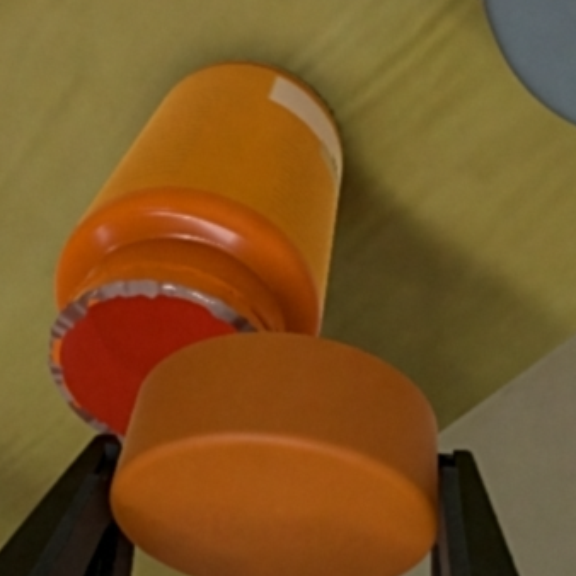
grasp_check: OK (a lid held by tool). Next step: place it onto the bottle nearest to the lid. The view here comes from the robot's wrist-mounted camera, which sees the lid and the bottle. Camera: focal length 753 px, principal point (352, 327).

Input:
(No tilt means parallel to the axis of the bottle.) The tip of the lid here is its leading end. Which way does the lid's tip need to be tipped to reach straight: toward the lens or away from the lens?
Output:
Away from the lens, by 10°.
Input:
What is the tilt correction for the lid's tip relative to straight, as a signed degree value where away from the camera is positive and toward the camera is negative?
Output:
+10°
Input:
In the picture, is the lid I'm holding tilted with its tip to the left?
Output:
Yes
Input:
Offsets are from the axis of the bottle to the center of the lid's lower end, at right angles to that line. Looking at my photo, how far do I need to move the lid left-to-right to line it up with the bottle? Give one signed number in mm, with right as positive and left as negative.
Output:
-23 mm
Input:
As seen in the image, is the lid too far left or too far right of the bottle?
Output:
Too far right
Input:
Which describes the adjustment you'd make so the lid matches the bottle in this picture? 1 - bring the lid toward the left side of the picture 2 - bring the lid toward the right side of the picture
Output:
1
